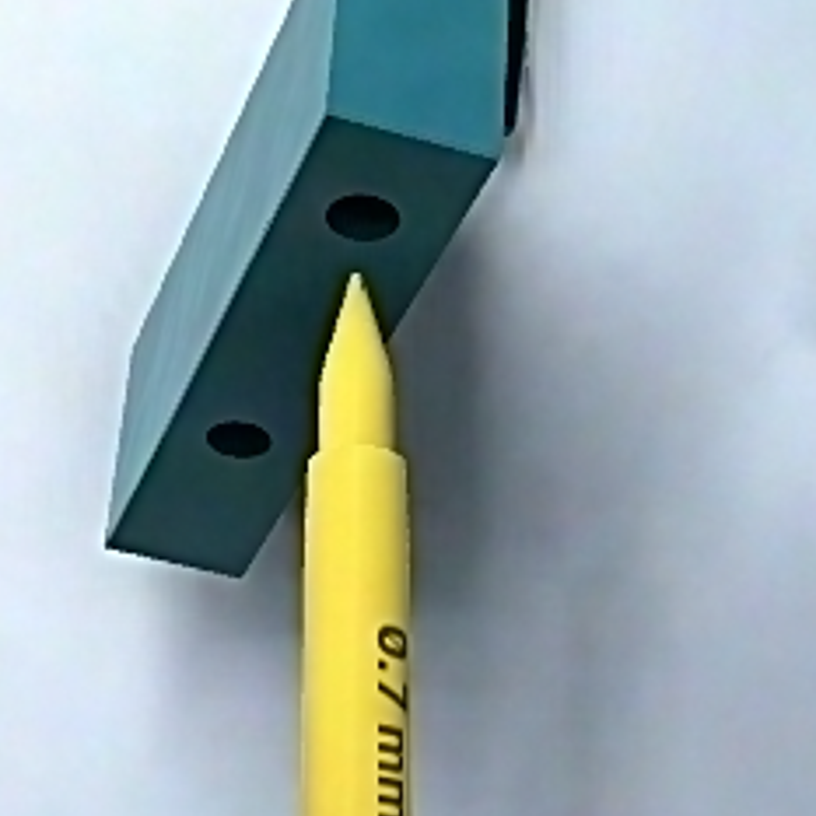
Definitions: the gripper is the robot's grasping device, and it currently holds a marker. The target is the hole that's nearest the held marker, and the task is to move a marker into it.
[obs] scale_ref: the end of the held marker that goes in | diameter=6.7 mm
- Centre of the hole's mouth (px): (362, 218)
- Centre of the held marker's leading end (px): (356, 272)
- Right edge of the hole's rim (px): (400, 221)
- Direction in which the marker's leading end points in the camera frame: [0.01, -0.92, 0.40]
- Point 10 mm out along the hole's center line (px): (356, 295)
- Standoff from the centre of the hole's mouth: 2.4 mm
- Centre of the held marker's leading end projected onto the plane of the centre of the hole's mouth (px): (358, 254)
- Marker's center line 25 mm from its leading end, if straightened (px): (340, 470)
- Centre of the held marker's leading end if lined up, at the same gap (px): (361, 236)
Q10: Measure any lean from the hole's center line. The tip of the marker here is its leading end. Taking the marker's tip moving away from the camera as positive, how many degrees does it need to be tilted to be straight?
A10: 10°
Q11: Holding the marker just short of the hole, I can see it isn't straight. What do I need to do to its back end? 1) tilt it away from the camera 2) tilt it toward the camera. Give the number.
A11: 2
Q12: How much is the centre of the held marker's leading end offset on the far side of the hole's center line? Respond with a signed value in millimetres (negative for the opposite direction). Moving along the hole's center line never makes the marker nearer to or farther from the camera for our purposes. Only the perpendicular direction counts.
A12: 6.2
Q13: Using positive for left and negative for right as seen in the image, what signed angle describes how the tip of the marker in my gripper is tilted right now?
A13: 4°
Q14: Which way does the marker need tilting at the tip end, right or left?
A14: Right
